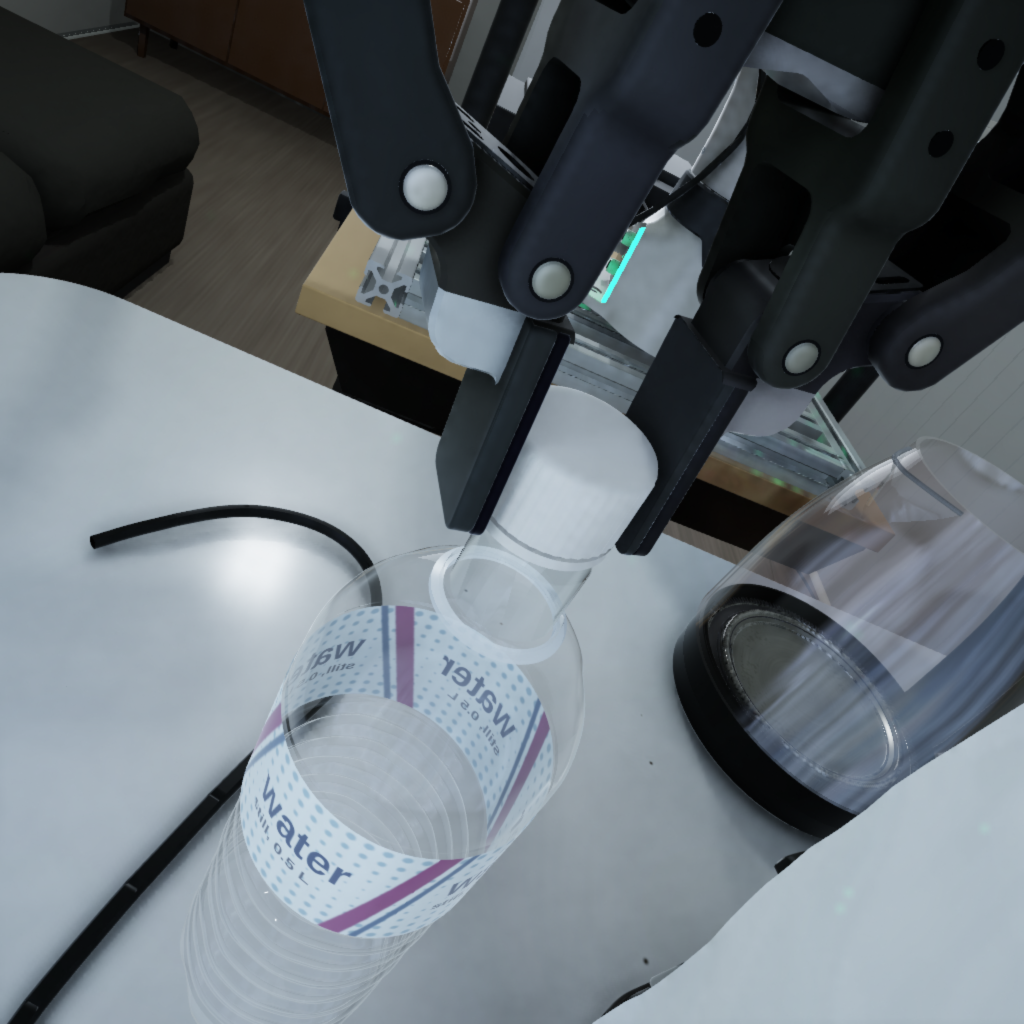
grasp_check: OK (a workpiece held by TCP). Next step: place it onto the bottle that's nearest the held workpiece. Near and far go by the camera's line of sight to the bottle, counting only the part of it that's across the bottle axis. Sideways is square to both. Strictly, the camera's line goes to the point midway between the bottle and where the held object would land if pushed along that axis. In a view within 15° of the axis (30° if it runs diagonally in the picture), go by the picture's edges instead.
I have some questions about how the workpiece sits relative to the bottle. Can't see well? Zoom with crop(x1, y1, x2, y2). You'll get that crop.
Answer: crop(440, 380, 700, 640)
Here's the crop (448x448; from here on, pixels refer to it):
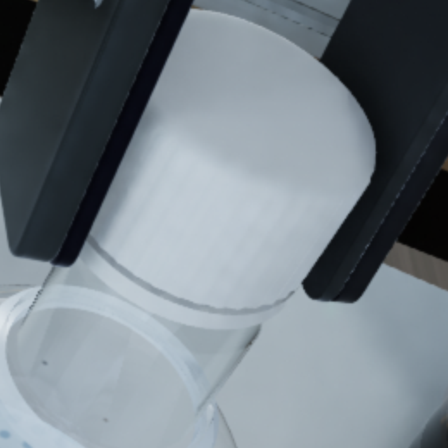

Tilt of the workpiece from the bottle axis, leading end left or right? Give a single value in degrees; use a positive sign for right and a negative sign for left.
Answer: +1

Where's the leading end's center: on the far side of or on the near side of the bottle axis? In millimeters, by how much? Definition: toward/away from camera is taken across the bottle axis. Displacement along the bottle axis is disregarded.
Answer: Far side, 1.4 mm

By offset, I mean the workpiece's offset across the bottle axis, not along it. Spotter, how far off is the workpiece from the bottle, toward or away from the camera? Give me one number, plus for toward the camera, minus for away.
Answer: -1.4 mm

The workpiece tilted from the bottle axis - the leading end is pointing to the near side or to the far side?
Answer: Far side

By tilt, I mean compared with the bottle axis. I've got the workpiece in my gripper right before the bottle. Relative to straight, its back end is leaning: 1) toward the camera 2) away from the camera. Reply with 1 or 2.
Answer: 1

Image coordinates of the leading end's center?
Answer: (177, 225)

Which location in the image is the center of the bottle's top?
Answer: (169, 273)

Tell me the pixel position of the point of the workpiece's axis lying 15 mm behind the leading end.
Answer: (240, 118)

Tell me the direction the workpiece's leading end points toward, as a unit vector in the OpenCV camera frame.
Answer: [-0.37, 0.68, 0.63]

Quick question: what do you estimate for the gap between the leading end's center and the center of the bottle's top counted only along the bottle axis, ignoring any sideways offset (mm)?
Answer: 4.6 mm

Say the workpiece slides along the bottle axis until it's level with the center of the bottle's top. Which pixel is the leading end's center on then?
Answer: (157, 257)

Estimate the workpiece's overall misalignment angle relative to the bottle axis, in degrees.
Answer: 5°
